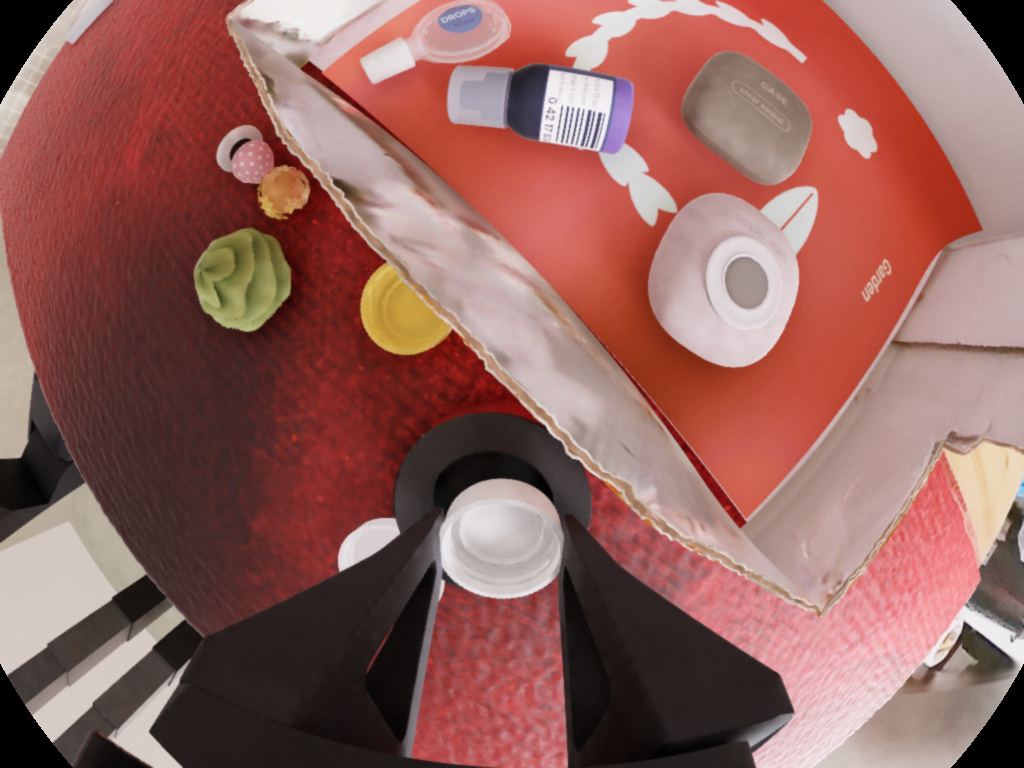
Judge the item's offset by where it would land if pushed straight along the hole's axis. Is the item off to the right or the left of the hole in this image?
The right
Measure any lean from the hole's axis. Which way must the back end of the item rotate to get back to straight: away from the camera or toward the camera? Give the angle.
Toward the camera, 9°
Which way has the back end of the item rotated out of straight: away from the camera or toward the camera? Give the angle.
Away from the camera, 9°
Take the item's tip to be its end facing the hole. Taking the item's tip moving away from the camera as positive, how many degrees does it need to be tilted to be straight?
9°
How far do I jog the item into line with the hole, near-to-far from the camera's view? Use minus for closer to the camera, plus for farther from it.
-2.5 mm
